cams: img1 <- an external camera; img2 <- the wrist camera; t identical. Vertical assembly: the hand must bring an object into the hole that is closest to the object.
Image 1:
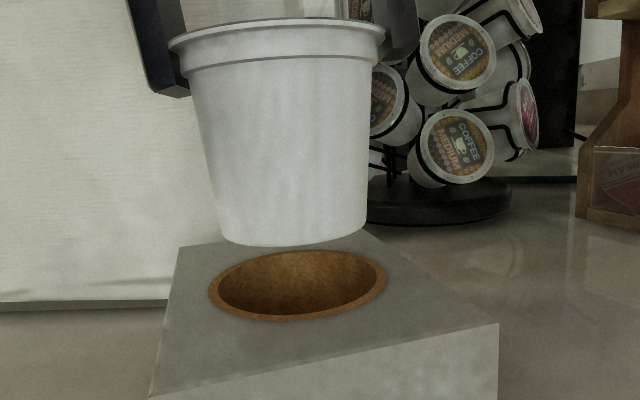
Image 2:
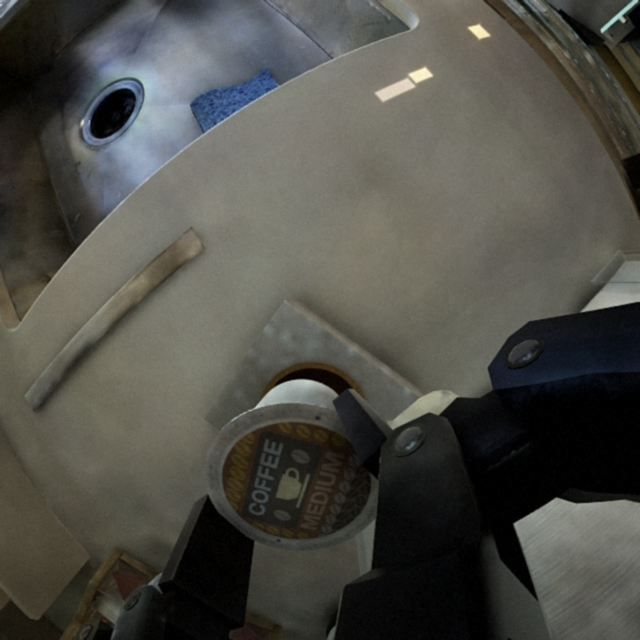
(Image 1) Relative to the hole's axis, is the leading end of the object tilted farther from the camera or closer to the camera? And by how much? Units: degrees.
Closer, 1°
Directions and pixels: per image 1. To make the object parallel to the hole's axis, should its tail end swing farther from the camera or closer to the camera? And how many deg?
Closer, 1°
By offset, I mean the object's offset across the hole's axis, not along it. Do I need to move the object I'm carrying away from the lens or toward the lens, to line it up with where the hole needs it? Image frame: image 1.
I need to move it away from the lens.
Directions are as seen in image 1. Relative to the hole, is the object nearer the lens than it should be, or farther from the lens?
Nearer
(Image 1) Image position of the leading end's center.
(294, 226)
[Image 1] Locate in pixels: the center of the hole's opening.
(297, 277)
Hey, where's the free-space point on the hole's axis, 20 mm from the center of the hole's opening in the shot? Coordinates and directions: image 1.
(292, 207)
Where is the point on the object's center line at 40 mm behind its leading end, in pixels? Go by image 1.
(280, 65)
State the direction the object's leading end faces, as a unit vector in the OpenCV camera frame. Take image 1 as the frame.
[0.07, 0.98, 0.18]
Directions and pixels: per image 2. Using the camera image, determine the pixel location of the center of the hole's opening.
(312, 414)
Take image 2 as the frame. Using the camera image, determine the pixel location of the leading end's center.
(302, 422)
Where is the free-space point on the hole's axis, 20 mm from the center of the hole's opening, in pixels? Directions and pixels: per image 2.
(310, 434)
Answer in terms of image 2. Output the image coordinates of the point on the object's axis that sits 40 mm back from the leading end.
(296, 479)
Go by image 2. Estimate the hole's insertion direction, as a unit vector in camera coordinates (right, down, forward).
[0.02, -0.09, 1.00]
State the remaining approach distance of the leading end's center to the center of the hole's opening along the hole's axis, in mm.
15.8 mm
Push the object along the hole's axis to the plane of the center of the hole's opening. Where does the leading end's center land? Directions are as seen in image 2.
(305, 408)
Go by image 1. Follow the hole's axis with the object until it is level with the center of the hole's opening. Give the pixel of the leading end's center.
(299, 284)
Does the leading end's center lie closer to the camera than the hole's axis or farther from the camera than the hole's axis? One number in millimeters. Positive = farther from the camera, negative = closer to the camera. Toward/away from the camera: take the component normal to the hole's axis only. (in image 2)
-2.6
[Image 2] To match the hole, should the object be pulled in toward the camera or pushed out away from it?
Pushed out
